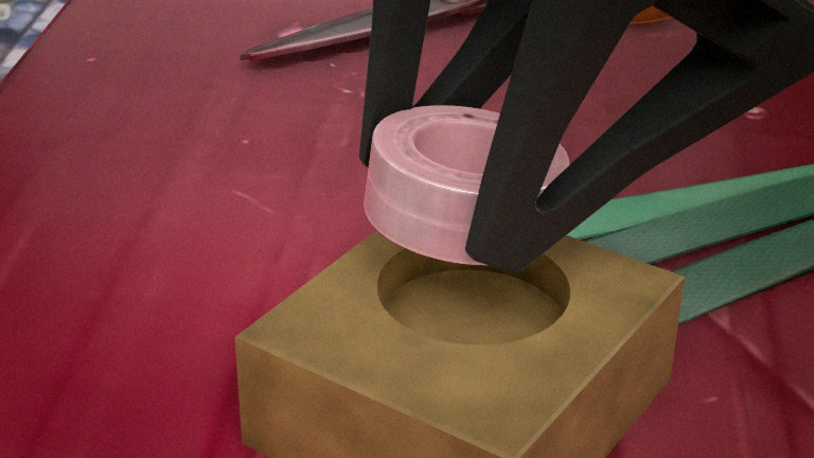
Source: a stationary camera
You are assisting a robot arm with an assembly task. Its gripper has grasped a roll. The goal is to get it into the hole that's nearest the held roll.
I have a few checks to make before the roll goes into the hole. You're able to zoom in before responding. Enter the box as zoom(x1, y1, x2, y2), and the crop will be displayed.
zoom(260, 40, 670, 450)
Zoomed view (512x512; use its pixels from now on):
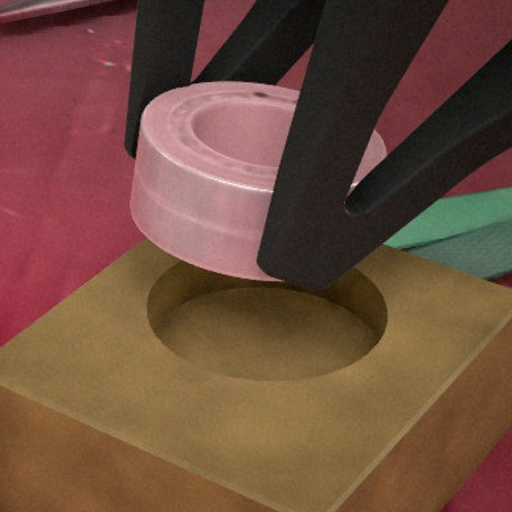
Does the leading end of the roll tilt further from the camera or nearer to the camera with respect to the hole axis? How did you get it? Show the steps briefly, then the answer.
Leading end at [249, 219]
10 mm back along its center line: [258, 167]
If it were straight, that would be at [251, 168]
The difference has a component of 1.9 px further from the camera
At about 2.98 px/mm, that's 1.9 / 2.98 = 0.6 mm
Its top leans asin(0.6 / 10) = 3° that way, so its leading end points nearer to the camera
=> nearer
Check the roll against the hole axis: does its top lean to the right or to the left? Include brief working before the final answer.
Leading end at [249, 219]
10 mm back along its center line: [258, 167]
If it were straight, that would be at [251, 168]
The difference has a component of 7.0 px to the right
At about 5.95 px/mm, that's 7.0 / 5.95 = 1.2 mm
Its top leans asin(1.2 / 10) = 7° that way, so its leading end points to the left
=> right
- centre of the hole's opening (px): [266, 307]
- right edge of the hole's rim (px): [387, 313]
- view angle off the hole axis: 55°
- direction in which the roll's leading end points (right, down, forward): [-0.13, 0.87, 0.48]
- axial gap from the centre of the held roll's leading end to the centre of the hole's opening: 17.3 mm
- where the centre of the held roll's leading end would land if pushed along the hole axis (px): [246, 303]
